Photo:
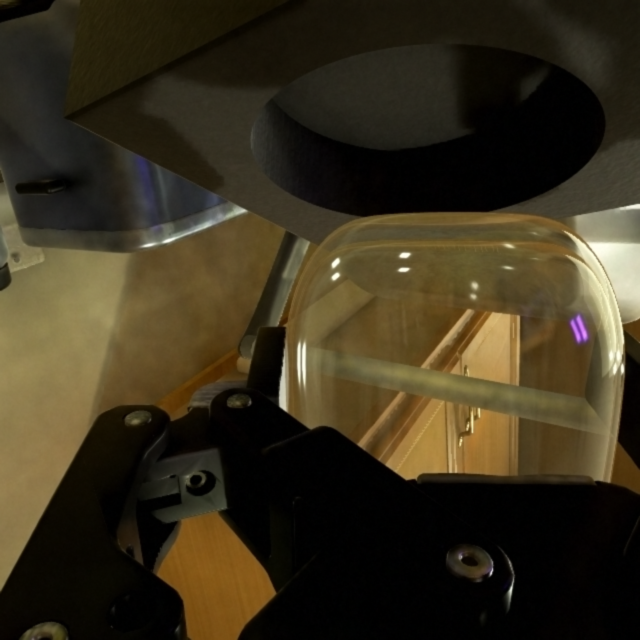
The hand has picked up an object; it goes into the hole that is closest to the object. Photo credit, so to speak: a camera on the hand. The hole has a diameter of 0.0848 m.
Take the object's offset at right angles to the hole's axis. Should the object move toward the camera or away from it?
toward
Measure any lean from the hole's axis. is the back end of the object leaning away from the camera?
yes
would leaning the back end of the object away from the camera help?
no
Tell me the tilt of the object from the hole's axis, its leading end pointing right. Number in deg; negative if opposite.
2
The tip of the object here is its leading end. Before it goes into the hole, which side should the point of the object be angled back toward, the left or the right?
It should be angled back toward the left.
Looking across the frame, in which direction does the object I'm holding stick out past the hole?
To the right.
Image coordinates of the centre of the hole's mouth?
[419, 156]
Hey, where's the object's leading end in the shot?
[449, 218]
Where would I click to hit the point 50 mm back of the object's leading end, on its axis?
[443, 411]
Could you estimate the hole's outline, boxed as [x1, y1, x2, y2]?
[251, 43, 604, 220]
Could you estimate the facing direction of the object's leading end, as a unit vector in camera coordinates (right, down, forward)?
[0.01, -1.00, -0.10]
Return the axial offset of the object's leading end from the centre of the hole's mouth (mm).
14.4 mm
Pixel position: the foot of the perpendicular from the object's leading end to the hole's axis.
[419, 209]
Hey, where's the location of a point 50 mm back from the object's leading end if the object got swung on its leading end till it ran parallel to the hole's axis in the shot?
[450, 416]
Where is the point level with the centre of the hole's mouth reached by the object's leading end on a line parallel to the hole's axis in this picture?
[448, 166]
